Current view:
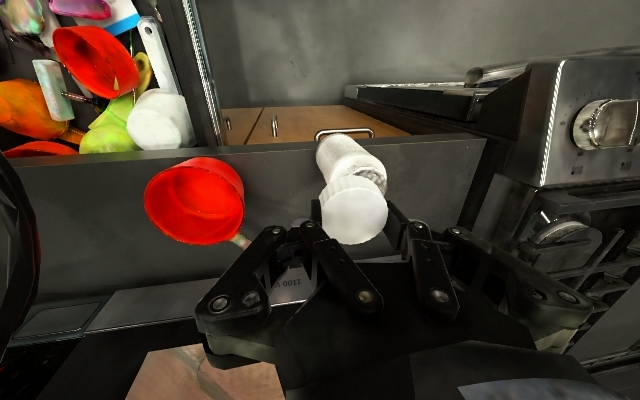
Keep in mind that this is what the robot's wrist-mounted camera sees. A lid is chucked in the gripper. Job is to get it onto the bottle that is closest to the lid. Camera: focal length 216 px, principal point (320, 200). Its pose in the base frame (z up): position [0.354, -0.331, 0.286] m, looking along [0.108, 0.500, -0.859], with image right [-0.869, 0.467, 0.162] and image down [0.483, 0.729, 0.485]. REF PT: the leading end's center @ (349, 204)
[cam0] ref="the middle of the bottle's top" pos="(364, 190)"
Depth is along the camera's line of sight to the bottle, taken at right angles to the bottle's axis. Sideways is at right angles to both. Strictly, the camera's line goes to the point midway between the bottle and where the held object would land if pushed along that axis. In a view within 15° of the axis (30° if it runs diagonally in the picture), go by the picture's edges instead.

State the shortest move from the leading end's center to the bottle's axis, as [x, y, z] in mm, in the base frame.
[-16.2, 2.6, 0.0]

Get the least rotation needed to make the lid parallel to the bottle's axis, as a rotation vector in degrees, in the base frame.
[-2, -6, 0]

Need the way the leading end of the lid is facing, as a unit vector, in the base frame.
[-0.11, 0.03, -0.99]

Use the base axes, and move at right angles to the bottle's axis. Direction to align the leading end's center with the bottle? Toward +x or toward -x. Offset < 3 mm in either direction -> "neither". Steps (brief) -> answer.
Move to the right ≈ 16.0 mm, along [-1.00, -0.08, 0.00]
Move further from the camera ≈ 3.9 mm, along [-0.08, 1.00, 0.00]
x: 16.0 × -1.0 + 3.9 × -0.08 = -16.3 mm
=> -x
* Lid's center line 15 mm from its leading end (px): (353, 215)
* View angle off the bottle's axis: 34°
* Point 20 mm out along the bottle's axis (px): (372, 202)
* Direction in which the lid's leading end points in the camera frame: [-0.05, -0.51, 0.86]
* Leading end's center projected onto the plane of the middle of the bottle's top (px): (345, 197)
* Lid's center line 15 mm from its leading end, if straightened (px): (355, 215)
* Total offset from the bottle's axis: 16.4 mm
